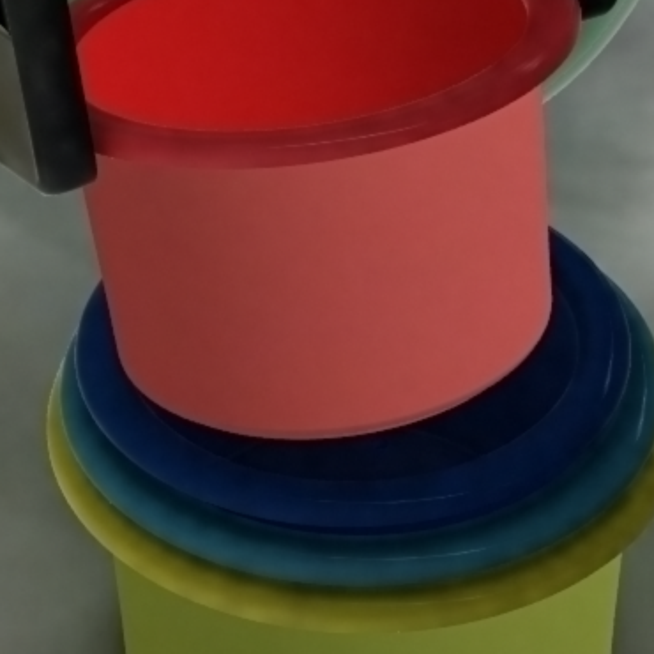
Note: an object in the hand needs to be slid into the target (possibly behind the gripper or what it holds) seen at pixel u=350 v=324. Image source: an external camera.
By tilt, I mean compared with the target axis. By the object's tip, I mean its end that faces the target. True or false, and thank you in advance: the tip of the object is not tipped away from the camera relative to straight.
True

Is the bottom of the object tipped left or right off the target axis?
Right

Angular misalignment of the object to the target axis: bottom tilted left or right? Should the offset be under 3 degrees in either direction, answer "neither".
Right

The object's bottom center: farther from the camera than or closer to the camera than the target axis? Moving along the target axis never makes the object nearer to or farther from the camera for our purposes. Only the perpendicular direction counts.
Closer

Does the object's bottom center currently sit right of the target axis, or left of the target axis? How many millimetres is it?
Left, 2.1 mm

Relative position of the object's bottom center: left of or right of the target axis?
Left

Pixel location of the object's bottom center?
(335, 334)

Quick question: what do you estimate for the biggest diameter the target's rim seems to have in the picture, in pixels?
463 px

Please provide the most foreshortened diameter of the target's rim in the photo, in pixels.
283 px

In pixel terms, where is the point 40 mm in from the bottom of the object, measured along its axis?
(298, 51)

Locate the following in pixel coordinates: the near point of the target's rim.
(353, 479)

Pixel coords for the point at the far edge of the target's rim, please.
(348, 191)

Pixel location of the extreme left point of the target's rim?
(117, 328)

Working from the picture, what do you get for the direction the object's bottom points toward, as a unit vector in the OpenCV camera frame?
[0.13, 0.89, 0.43]

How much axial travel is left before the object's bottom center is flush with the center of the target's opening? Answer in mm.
6.7 mm

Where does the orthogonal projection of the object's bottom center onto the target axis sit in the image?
(350, 284)

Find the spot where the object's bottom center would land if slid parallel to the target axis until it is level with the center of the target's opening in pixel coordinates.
(336, 375)
